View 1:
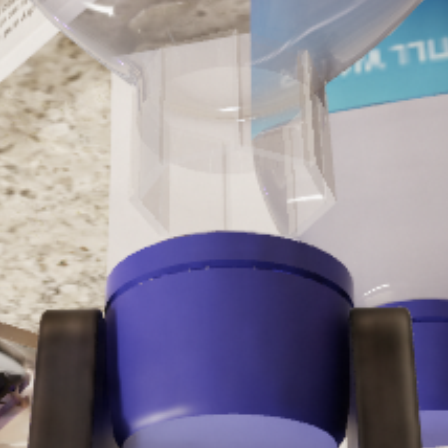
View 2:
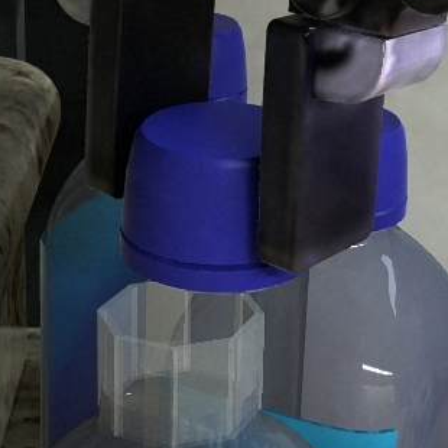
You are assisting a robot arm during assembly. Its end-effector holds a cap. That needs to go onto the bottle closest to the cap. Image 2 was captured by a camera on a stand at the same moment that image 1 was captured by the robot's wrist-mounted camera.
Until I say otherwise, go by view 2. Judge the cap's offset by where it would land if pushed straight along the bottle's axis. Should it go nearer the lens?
Yes

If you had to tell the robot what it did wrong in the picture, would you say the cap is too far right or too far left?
I'd say it's too far right.
